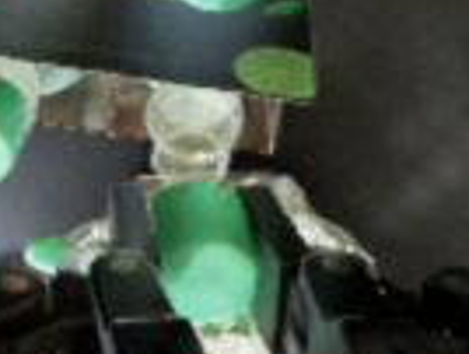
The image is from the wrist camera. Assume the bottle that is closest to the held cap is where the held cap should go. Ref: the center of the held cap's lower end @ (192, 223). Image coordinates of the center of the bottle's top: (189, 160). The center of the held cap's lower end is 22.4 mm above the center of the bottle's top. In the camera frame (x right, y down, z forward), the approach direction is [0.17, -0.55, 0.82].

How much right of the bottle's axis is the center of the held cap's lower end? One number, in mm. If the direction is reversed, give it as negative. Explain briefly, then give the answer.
Leading end at (192, 223), bottle at (189, 160)
Gap along the axis ≈ 22.4 mm
Pushed straight on, it lands at (196, 164)
Its miss has a component of 7.4 px right
Scale that way ≈ 3.97 px/mm
Offset = 7.4 / 3.97 = 1.9 mm
=> 1.9
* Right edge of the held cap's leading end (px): (245, 223)
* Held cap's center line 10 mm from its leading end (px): (197, 252)
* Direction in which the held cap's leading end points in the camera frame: [0.00, -0.52, 0.85]
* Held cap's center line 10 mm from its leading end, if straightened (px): (189, 253)
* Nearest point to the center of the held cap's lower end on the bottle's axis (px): (184, 218)
